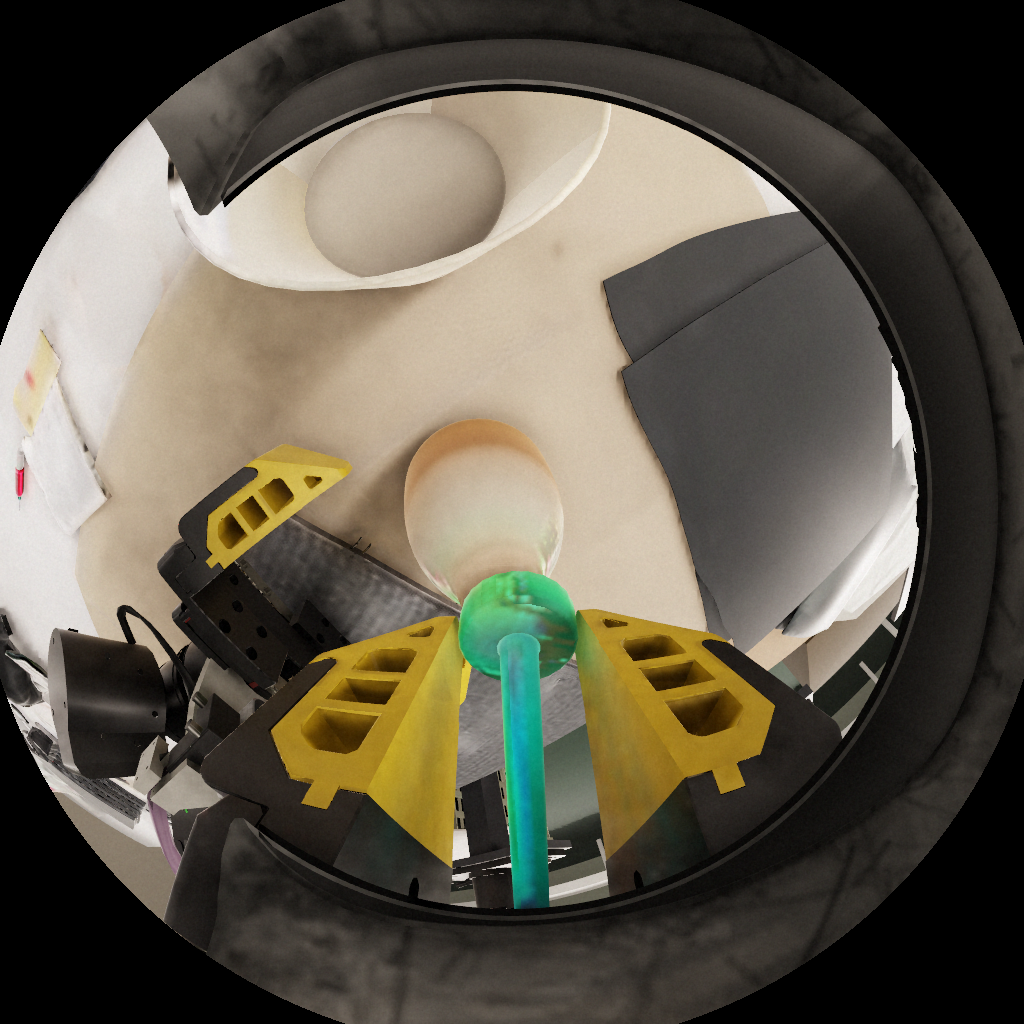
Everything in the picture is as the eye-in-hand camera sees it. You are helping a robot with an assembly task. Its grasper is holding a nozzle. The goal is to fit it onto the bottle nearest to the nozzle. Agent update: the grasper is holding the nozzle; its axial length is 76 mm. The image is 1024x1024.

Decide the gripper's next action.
Swing the nozzle's rear end 9° to the right and 6° further from the camera, pivoting on its leading end. Move the nozzle 2.8 mm to the left and 2.4 mm nearer to the camera. Then slide it straight on.
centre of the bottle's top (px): [503, 601]
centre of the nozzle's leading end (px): [517, 616]
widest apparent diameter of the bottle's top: 84 px
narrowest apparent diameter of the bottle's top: 62 px
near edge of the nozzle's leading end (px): [507, 570]
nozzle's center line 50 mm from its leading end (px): [522, 780]
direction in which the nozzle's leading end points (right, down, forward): [0.00, -0.40, 0.92]
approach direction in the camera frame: [-0.17, -0.45, 0.87]
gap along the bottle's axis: 5.0 mm
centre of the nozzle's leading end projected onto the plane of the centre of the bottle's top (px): [514, 605]
